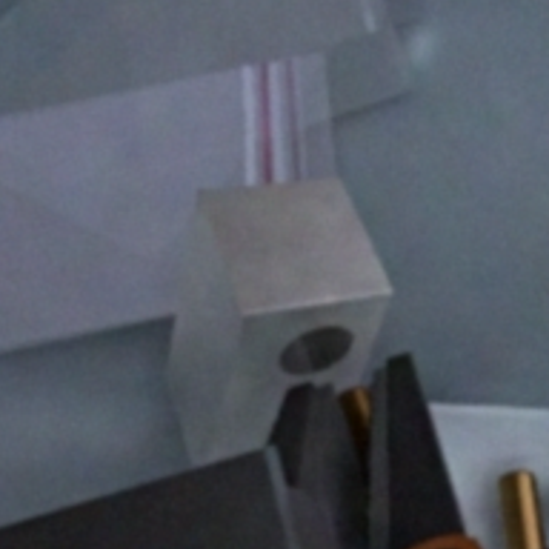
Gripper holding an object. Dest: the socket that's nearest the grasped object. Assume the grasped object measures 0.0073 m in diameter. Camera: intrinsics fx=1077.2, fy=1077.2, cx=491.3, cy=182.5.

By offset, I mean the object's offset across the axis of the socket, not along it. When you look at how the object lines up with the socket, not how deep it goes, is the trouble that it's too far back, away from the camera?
Yes
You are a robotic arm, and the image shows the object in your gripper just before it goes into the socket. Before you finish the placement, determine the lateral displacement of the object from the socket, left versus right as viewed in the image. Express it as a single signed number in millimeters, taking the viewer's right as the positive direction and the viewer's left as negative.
+2 mm
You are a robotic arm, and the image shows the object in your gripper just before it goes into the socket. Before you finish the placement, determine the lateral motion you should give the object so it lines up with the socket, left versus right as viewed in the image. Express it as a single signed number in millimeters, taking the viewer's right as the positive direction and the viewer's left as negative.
-2 mm
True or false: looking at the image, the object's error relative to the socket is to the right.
True
